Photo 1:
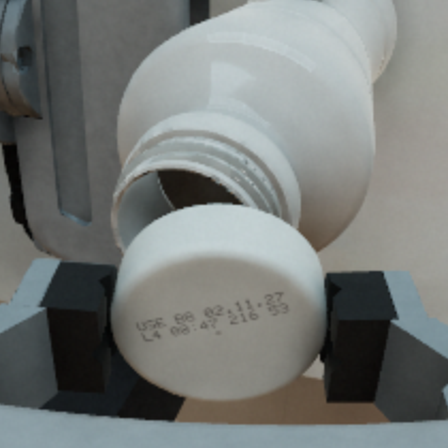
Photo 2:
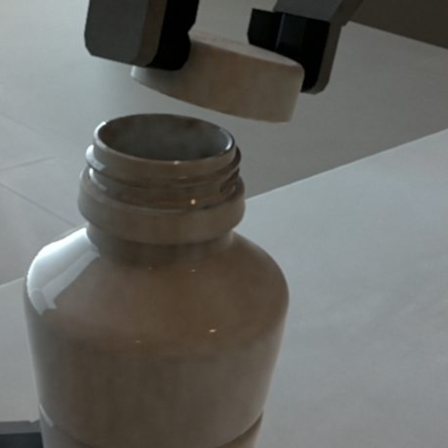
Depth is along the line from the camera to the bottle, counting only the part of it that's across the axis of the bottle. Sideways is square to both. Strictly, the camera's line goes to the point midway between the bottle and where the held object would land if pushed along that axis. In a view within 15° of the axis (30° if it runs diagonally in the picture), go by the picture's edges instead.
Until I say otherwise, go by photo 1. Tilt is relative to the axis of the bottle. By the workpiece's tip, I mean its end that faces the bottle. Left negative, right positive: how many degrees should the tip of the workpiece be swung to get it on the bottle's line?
14°
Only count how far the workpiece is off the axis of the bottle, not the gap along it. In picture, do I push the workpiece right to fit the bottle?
No
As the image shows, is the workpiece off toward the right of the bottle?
Yes
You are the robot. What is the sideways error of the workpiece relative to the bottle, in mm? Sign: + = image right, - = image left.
+11 mm
